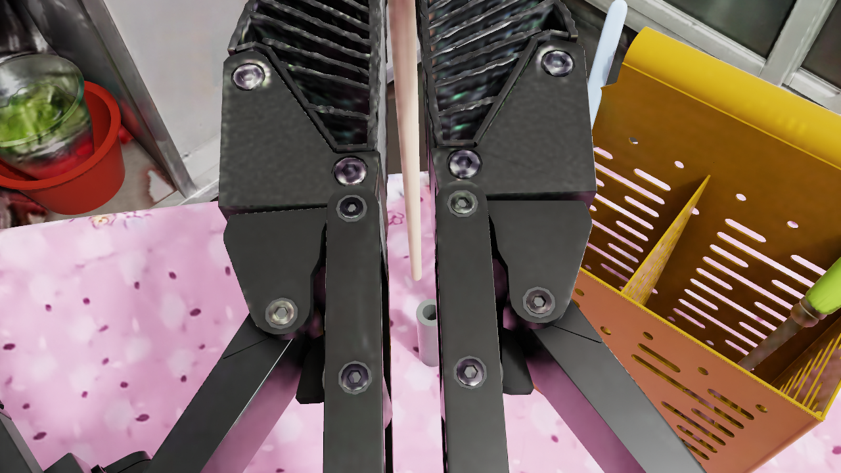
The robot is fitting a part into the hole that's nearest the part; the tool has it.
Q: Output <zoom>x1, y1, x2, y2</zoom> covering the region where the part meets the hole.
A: <zoom>360, 230, 490, 360</zoom>
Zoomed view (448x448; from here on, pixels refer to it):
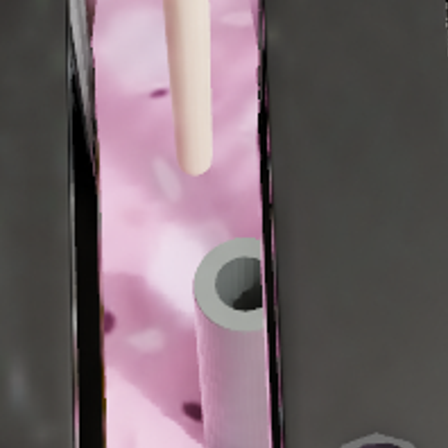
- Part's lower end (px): (194, 162)
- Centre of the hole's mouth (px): (245, 283)
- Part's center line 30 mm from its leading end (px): (188, 60)
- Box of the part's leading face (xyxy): [177, 147, 211, 178]
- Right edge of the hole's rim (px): (276, 282)
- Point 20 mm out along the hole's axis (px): (242, 216)
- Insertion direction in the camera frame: [0.03, 0.55, 0.84]
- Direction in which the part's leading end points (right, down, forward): [0.02, 0.45, 0.89]
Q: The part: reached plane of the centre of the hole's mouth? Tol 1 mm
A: No
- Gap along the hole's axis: 39 mm
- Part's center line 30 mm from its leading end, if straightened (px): (185, 36)
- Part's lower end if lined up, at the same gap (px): (240, 146)
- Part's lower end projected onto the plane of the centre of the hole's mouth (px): (204, 298)
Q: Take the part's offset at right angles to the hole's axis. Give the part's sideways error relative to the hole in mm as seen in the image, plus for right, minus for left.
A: -6 mm
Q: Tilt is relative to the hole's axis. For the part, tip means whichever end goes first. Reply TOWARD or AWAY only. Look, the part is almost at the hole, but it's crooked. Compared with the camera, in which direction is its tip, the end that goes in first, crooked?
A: AWAY
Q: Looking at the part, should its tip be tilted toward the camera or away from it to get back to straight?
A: toward
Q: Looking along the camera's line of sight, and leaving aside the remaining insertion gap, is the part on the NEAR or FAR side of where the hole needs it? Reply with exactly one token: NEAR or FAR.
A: NEAR
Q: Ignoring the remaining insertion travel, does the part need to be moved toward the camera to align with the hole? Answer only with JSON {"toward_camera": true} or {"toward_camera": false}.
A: {"toward_camera": false}
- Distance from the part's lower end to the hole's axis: 6 mm
